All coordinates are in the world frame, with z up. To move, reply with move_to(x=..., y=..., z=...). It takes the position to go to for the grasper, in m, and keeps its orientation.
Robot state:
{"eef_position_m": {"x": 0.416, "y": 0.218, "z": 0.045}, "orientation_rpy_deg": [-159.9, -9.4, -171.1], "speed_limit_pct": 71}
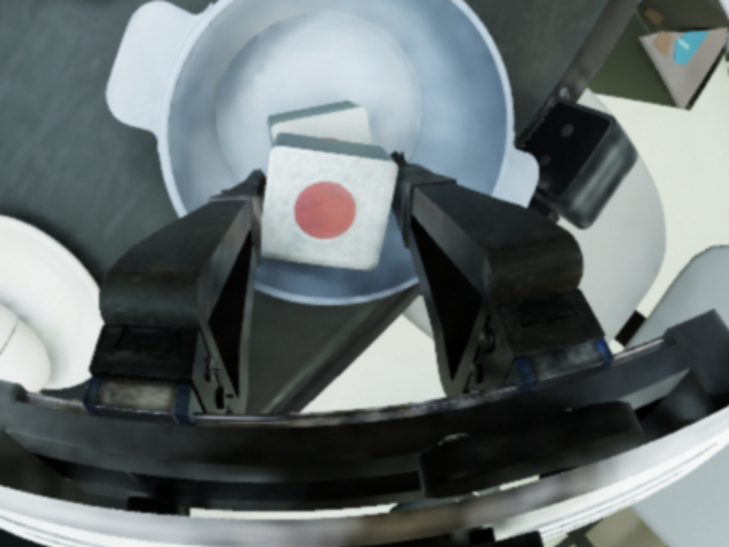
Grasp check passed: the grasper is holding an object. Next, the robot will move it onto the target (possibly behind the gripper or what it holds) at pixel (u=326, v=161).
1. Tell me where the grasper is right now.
{"x": 0.416, "y": 0.218, "z": 0.045}
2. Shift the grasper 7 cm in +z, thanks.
move_to(x=0.416, y=0.218, z=0.115)
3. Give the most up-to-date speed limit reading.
71%
